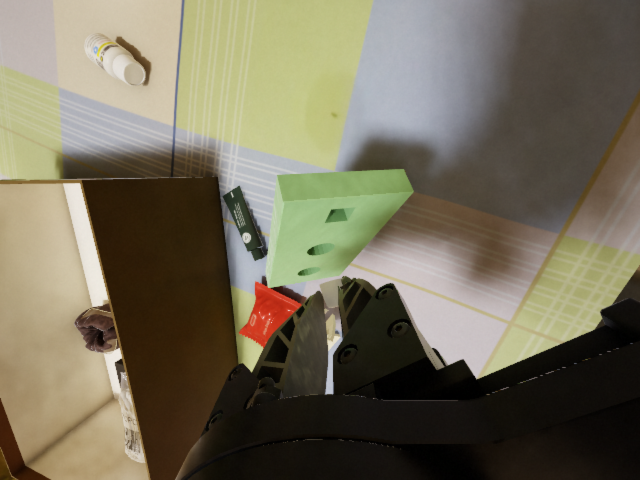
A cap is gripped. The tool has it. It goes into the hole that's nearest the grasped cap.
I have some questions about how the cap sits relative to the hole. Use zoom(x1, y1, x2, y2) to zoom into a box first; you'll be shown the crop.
zoom(270, 200, 380, 310)
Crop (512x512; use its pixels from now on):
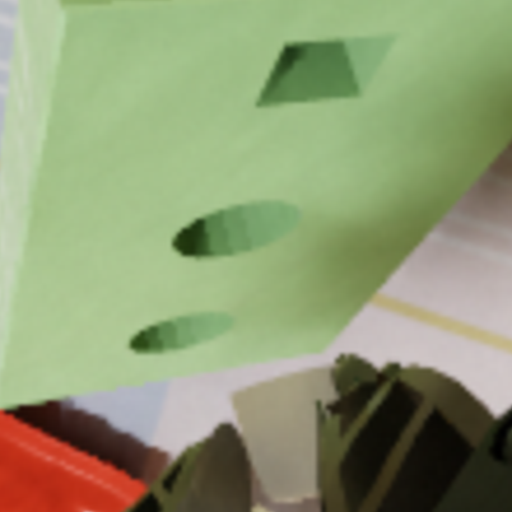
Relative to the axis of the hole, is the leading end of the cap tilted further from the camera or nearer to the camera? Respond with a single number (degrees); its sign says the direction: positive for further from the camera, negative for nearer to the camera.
-8
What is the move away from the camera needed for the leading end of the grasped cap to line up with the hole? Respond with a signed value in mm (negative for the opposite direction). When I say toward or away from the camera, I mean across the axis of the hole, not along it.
1.6
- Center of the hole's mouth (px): (237, 230)
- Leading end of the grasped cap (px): (290, 380)
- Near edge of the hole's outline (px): (230, 206)
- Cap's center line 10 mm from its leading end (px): (311, 461)
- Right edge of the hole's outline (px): (302, 213)
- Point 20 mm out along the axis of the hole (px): (276, 375)
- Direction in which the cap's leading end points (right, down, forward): [-0.24, -0.93, 0.26]
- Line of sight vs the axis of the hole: 69 degrees
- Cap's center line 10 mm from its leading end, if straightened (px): (311, 459)
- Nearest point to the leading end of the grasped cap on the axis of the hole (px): (279, 386)
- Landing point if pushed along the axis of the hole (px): (247, 223)
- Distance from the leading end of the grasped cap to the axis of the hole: 2.2 mm
